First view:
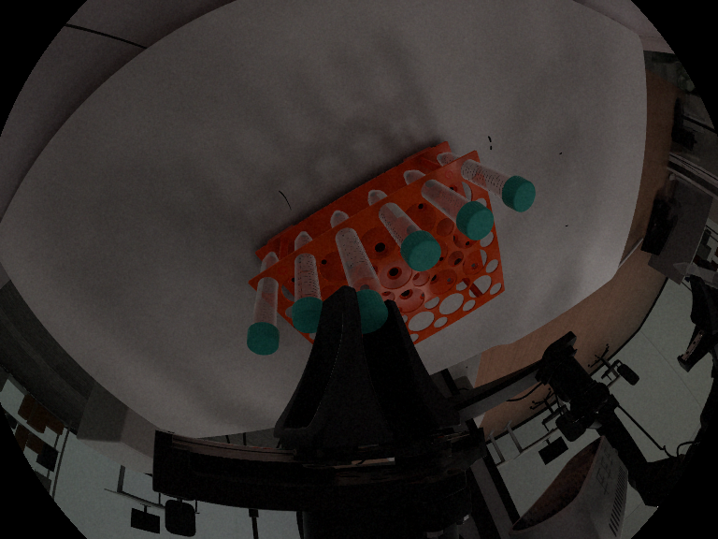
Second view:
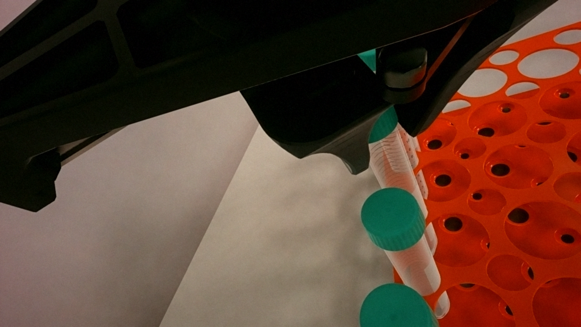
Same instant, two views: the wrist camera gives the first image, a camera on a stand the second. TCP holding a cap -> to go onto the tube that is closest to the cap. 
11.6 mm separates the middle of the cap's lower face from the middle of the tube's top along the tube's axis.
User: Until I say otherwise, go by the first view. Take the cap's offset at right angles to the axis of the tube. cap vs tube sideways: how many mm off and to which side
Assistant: 4.6 mm, left
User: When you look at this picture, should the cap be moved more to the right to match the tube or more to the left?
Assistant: right
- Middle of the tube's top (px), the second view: (378, 137)
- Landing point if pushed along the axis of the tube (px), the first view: (358, 292)
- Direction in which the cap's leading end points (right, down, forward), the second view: [0.42, 0.69, 0.59]
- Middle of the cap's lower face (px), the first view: (362, 306)
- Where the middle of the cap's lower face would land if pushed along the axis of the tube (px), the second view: (378, 145)
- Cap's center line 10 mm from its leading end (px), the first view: (369, 318)
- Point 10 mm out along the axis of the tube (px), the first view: (370, 299)
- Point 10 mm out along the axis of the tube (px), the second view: (371, 120)
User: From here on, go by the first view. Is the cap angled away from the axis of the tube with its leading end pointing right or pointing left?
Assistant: Left
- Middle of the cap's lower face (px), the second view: (370, 126)
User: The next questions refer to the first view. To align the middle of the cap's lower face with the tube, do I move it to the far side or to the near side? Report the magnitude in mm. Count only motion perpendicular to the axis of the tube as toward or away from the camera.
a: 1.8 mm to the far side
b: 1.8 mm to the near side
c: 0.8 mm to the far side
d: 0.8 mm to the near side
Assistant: d
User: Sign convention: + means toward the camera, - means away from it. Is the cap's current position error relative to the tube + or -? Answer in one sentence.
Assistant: The error is -.
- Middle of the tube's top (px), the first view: (365, 288)
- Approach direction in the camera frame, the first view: [-0.21, -0.54, 0.81]
